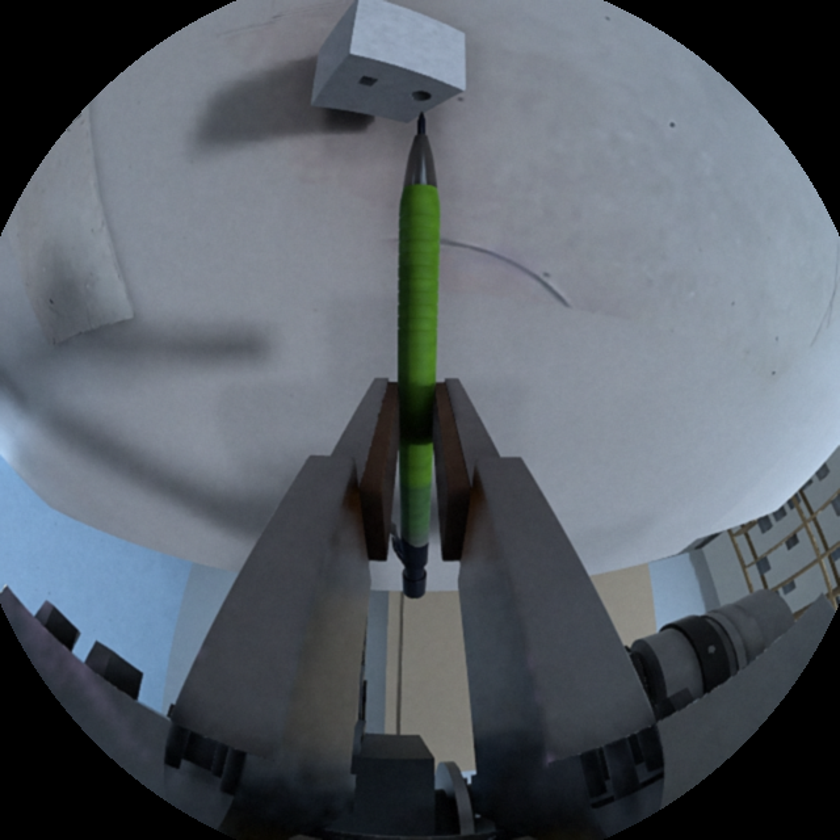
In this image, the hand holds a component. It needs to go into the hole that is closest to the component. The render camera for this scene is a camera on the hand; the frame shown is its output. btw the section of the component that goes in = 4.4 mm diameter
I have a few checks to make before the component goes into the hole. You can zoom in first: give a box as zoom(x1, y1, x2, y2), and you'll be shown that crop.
zoom(340, 50, 500, 210)
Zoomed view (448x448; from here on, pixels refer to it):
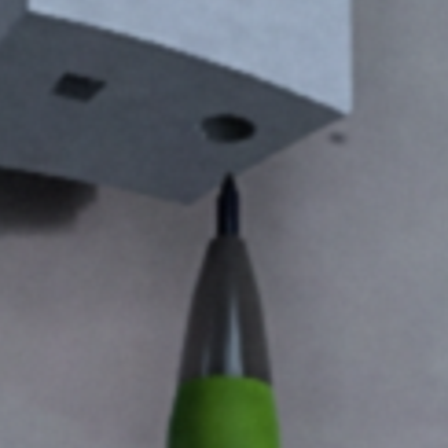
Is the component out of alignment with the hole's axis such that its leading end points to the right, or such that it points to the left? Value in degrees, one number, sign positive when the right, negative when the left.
0
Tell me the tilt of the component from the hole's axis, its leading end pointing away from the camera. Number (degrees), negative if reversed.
1
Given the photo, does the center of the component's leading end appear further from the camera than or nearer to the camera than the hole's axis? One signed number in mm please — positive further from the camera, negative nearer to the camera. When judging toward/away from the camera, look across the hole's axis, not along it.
4.0
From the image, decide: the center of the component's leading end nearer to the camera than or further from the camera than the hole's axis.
Further
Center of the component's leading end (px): [229, 173]
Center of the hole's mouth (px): [225, 129]
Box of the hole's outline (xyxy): [195, 114, 256, 142]
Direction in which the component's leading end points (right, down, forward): [0.02, -0.91, -0.41]
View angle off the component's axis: 58 deg
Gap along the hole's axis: 2.8 mm
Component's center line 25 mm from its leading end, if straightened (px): [220, 412]
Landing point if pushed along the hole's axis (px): [230, 150]
